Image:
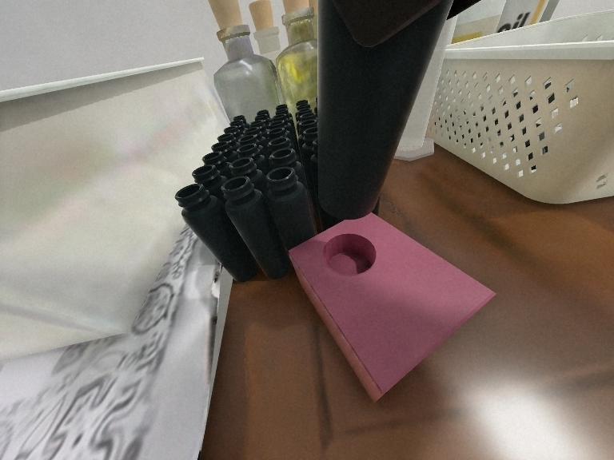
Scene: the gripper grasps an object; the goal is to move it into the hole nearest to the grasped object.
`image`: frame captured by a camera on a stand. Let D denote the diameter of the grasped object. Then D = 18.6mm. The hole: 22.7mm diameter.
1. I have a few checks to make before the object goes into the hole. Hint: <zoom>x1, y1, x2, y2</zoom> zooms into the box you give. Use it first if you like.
<zoom>210, 20, 520, 330</zoom>
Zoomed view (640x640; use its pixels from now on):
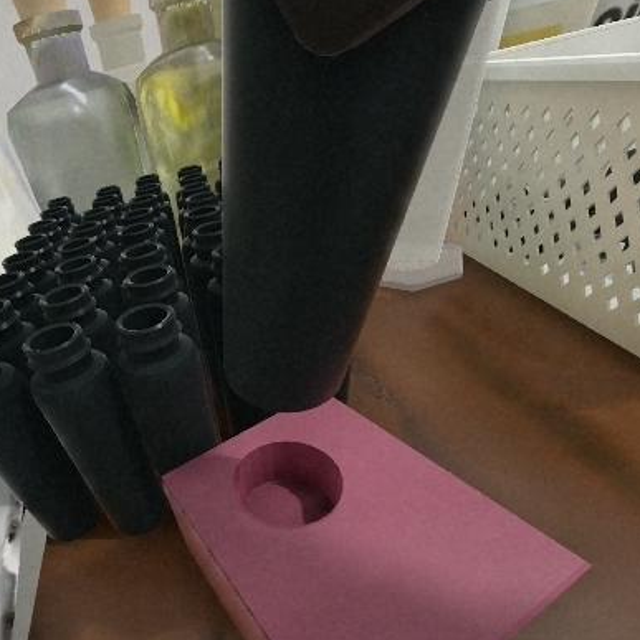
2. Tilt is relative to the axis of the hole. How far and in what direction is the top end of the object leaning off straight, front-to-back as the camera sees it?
10.9° toward the camera
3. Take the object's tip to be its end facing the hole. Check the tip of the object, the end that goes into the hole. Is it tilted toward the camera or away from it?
Away from it
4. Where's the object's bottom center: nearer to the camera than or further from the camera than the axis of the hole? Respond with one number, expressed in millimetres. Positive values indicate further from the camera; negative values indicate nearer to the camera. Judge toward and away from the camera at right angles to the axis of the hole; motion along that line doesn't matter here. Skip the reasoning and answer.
-0.1
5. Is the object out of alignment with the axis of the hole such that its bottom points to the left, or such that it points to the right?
Left
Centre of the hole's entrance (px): (285, 479)
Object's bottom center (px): (281, 369)
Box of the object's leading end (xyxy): [223, 330, 342, 416]
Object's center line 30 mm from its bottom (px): (321, 147)
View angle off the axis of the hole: 38.4°
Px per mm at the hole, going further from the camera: 3.7
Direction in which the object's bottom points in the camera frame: [0.05, 0.56, 0.82]
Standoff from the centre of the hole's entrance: 28.4 mm
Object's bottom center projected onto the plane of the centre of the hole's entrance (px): (286, 480)
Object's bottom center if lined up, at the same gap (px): (281, 369)
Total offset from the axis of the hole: 0.1 mm
